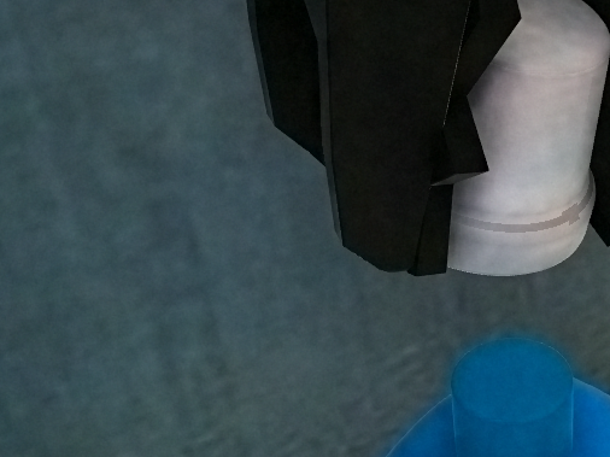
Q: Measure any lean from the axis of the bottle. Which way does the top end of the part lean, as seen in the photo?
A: Right
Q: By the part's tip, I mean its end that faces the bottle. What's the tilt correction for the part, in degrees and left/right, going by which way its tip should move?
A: 13° right
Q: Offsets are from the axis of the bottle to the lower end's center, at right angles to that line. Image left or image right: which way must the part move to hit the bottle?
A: Image right
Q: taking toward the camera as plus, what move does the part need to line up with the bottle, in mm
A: -0.7 mm
